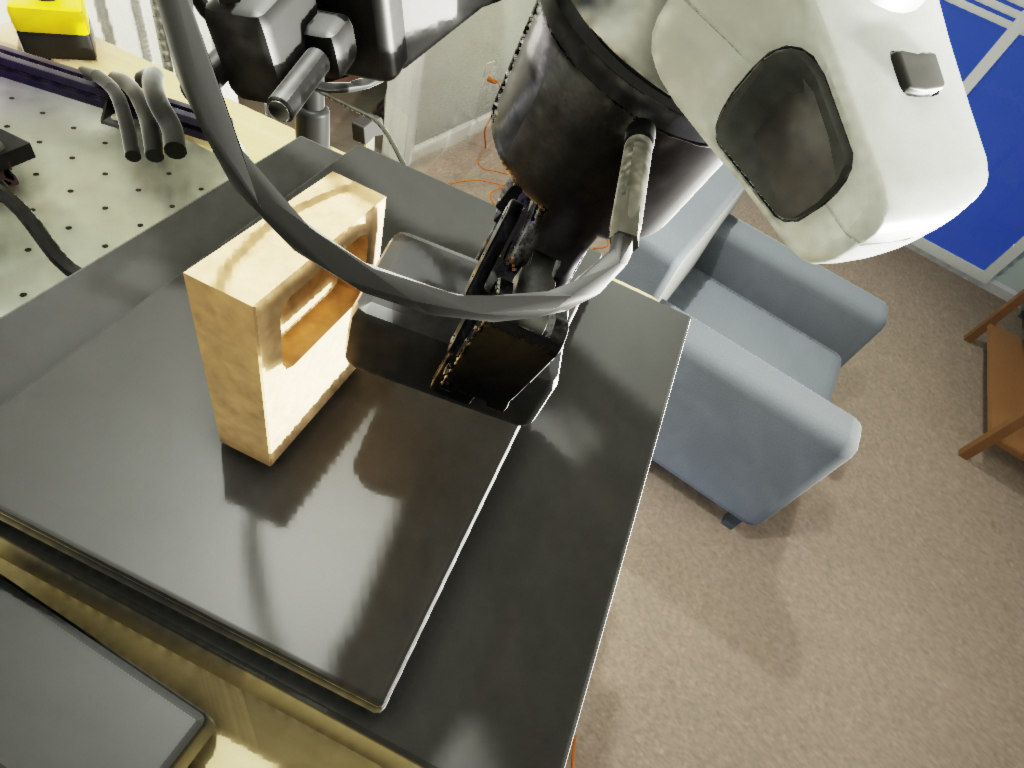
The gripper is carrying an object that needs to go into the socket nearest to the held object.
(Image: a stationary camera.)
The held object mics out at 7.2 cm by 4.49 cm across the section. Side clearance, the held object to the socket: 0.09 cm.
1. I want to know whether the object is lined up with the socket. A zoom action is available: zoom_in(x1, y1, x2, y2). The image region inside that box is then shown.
zoom_in(210, 60, 700, 550)
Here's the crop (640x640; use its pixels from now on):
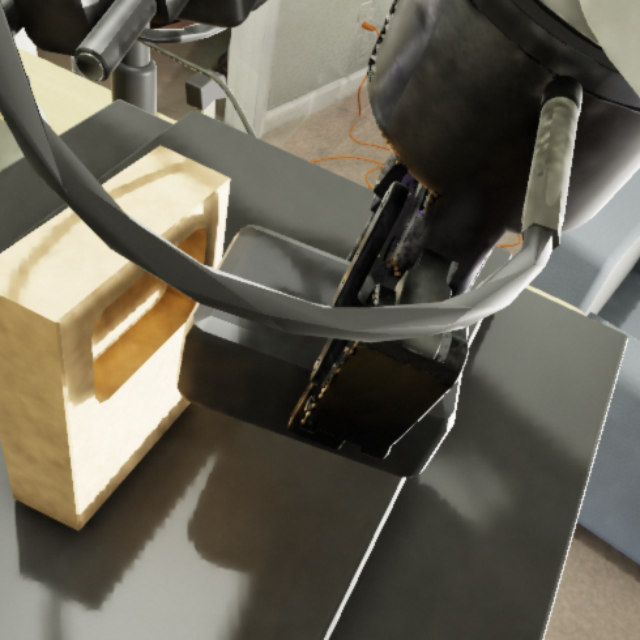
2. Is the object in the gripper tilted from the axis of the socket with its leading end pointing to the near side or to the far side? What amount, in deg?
11° to the near side
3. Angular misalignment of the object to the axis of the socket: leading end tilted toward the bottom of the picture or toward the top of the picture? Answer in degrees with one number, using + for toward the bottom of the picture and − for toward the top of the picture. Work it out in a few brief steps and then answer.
Leading end at (206, 304)
50 mm back along its center line: (324, 348)
If it were straight, that would be at (317, 358)
The difference has a component of 11.8 px toward the top of the picture
At about 2.49 px/mm, that's 11.8 / 2.49 = 4.7 mm
Its rear end leans asin(4.7 / 50) = 5° that way, so its leading end points toward the bottom of the picture
=> 5
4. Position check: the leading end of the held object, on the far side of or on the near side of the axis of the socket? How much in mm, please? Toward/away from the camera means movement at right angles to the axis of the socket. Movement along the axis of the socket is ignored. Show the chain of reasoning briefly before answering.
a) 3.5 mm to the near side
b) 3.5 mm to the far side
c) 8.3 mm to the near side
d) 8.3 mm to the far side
Leading end at (206, 304), socket at (153, 313)
Gap along the axis ≈ 14.2 mm
Pushed straight in, it lands at (174, 289)
Its miss has a component of 8.6 px to the far side
Scale that way ≈ 1.04 px/mm
Offset = 8.6 / 1.04 = 8.3 mm
=> d
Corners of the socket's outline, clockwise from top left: (90, 321), (208, 219), (200, 307), (96, 412)
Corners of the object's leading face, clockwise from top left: (238, 225), (224, 289), (171, 388), (182, 322)
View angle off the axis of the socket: 67°
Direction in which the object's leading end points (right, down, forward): [-0.93, -0.34, -0.14]
